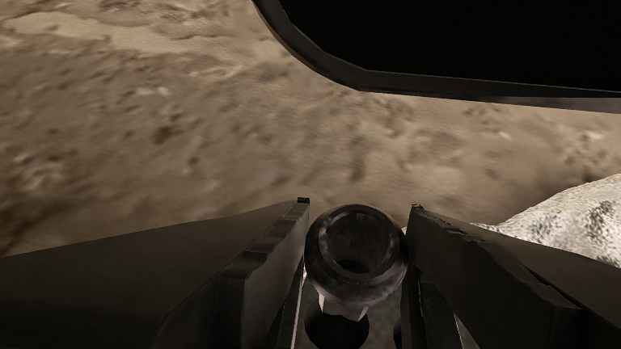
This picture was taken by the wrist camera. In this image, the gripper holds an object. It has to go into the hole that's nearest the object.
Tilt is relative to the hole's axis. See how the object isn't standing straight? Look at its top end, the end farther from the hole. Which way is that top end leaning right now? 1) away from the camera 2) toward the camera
2

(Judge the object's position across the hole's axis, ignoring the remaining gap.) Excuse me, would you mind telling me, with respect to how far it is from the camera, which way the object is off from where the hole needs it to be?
Too near the camera

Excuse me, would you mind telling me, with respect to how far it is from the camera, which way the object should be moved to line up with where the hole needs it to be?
Farther from the camera

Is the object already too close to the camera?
Yes
